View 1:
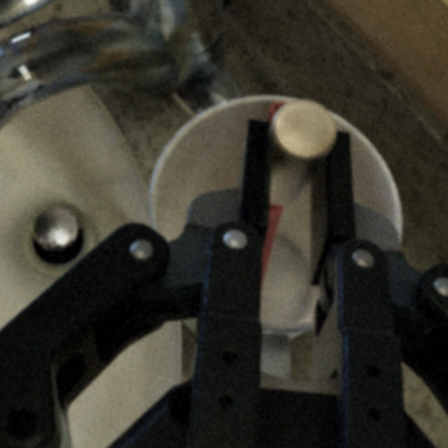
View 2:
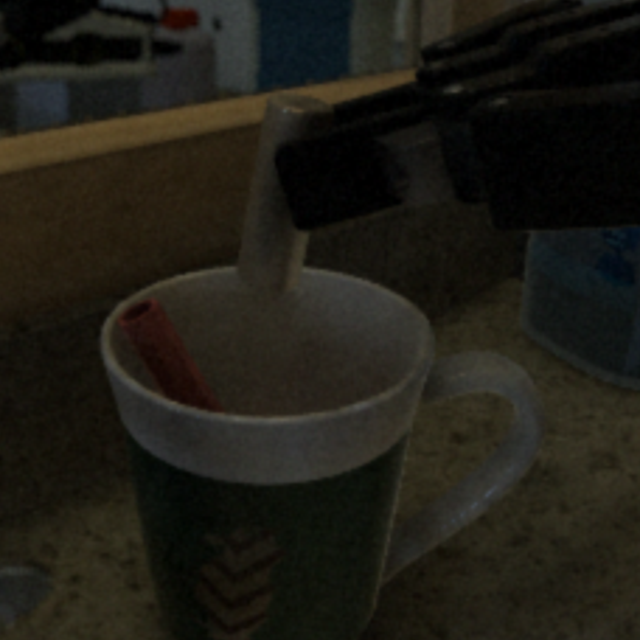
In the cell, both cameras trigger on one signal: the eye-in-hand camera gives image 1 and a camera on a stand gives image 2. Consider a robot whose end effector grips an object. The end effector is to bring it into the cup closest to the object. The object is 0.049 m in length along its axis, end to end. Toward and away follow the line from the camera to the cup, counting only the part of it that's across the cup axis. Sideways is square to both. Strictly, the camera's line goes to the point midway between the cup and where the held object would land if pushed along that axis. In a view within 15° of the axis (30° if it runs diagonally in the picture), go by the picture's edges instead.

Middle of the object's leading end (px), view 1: x=278, y=181
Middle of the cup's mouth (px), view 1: x=280, y=204
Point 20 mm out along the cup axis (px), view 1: x=292, y=180
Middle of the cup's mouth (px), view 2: x=268, y=329
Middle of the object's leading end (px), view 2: x=267, y=278
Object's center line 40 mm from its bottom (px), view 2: x=294, y=135
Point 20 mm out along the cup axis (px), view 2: x=268, y=263
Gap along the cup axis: 17.5 mm
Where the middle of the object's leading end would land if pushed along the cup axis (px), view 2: x=267, y=336
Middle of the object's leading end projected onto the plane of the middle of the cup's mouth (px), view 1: x=269, y=202

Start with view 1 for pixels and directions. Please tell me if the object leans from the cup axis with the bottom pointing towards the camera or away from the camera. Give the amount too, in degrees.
Away, 10°

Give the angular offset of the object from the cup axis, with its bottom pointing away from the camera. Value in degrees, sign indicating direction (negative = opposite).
10

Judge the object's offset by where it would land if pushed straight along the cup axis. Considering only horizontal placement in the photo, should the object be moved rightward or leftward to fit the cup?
It should be moved rightward.

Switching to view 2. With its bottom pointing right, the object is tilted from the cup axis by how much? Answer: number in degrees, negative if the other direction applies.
-9

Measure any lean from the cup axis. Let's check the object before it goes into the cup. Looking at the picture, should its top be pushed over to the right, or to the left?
Left
